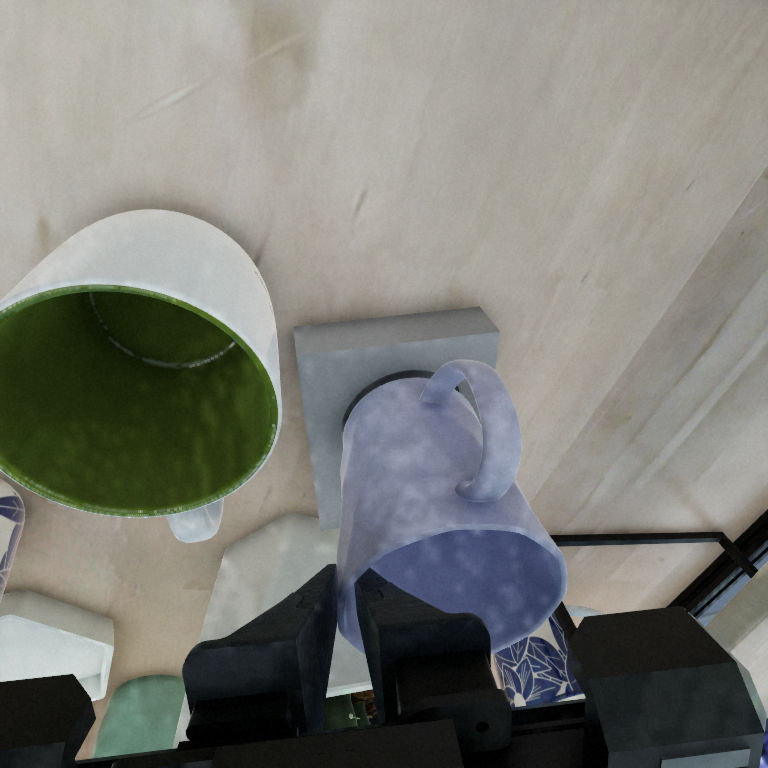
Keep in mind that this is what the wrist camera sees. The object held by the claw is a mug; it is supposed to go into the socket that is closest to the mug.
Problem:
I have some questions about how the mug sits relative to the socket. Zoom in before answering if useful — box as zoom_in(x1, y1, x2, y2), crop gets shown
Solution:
zoom_in(250, 290, 620, 660)
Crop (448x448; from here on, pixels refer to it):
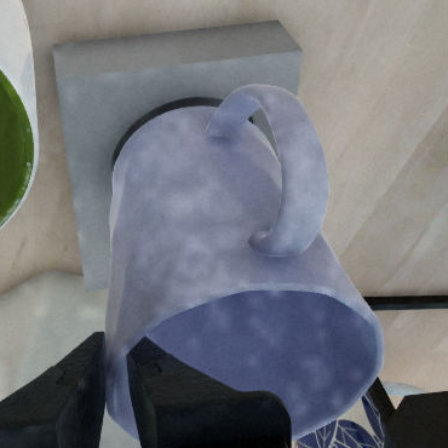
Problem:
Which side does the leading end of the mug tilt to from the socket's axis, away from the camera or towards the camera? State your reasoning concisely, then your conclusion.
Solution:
Leading end at (192, 171)
50 mm back along its center line: (214, 256)
If it were straight, that would be at (224, 256)
The difference has a component of 3.7 px towards the camera
At about 1.77 px/mm, that's 3.7 / 1.77 = 2.1 mm
Its rear end leans asin(2.1 / 50) = 2° that way, so its leading end points away from the camera
Final answer: away
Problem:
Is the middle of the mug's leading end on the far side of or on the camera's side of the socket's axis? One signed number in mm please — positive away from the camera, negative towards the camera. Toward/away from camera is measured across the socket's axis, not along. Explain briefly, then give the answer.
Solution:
Leading end at (192, 171), socket at (188, 163)
Gap along the axis ≈ 12.8 mm
Pushed straight in, it lands at (185, 153)
Its miss has a component of 10.2 px towards the camera
Scale that way ≈ 1.65 px/mm
Offset = 10.2 / 1.65 = 6.2 mm
Final answer: -6.2
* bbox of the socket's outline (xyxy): [111, 97, 263, 220]
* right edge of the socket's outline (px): (262, 135)
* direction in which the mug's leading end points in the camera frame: [-0.12, -0.55, 0.83]
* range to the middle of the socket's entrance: 27.8 cm
